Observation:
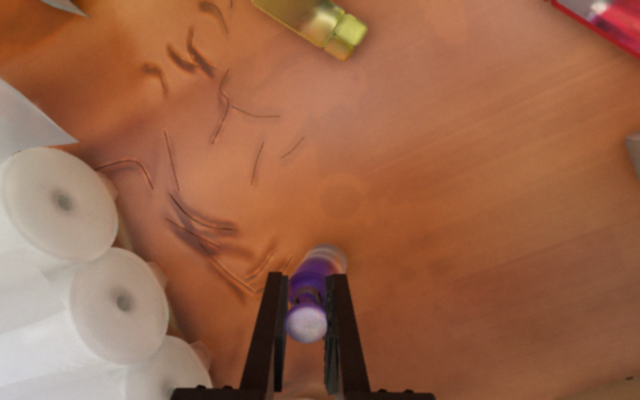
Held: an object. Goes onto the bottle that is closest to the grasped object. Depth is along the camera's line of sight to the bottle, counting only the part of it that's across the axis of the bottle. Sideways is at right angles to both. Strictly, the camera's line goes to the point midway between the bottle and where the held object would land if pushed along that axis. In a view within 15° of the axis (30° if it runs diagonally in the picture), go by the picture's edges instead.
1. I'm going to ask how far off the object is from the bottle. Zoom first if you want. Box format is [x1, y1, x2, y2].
[250, 270, 350, 370]
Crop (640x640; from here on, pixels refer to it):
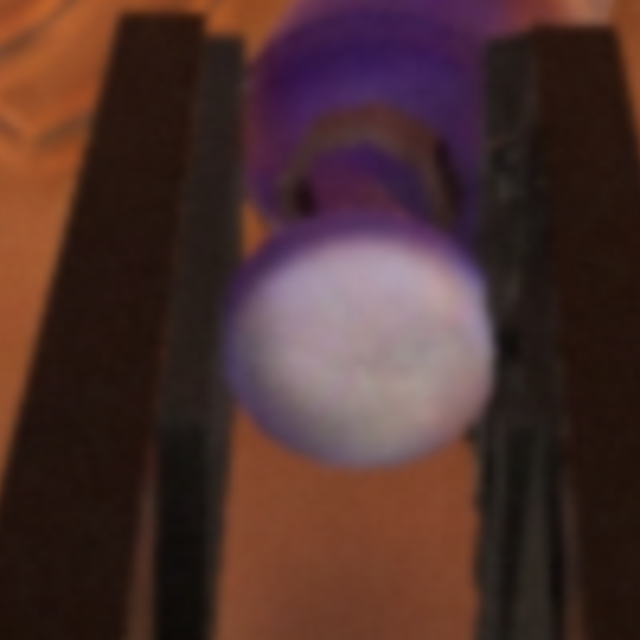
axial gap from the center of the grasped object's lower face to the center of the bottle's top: 18.6 mm
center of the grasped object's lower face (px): x=361, y=310
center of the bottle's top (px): x=363, y=207
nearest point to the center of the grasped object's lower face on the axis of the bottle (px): x=301, y=341
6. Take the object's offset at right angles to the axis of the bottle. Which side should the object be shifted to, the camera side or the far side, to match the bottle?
The far side, 4.1 mm.
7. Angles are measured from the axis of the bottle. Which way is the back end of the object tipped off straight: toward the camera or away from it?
The back end is tipped toward the camera.
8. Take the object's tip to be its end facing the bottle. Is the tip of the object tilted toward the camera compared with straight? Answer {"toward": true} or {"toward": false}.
{"toward": false}
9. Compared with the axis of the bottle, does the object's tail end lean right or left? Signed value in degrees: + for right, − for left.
11.1
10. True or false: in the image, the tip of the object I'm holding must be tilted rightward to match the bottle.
True
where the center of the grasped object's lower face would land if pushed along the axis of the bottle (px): x=418, y=178
